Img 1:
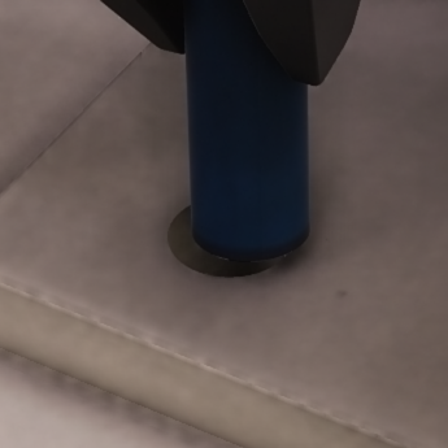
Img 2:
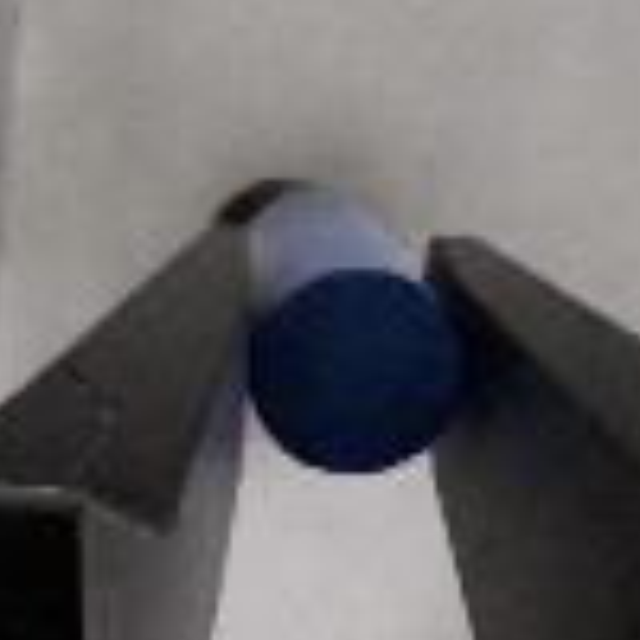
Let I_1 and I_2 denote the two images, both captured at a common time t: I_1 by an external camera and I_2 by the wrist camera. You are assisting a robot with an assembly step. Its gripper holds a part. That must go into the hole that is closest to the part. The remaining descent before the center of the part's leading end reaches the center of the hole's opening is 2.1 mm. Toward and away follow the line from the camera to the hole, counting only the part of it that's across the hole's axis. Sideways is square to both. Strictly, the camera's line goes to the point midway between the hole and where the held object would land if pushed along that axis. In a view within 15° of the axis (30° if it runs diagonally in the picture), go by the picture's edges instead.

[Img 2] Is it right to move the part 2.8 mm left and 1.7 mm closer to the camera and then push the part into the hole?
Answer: Not yet. Swing the part's rear end 8° farther from the camera, pivoting on its leading end. Then make that move, and guide it straight in.
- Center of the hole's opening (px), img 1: (230, 235)
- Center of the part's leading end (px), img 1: (250, 231)
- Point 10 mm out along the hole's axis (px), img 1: (229, 178)
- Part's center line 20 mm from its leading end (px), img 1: (247, 104)
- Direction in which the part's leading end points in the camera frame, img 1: [0.07, 0.82, 0.56]
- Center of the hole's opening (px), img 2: (281, 251)
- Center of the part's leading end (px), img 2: (312, 259)
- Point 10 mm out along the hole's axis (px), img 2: (292, 279)
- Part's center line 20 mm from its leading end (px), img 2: (327, 296)
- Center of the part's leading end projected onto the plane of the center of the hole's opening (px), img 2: (310, 254)
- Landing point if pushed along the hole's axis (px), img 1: (251, 243)
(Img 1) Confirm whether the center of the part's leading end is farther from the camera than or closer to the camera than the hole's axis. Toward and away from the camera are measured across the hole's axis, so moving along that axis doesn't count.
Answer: Closer
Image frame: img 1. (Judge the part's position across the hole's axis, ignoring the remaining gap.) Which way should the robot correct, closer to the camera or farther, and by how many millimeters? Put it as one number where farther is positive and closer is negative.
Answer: +1.7 mm
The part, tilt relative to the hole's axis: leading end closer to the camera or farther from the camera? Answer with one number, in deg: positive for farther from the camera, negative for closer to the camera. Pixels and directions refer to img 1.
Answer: -8
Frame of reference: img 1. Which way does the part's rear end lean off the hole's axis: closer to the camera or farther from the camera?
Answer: Farther
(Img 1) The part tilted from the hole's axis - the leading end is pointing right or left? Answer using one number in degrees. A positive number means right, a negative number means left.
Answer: 1
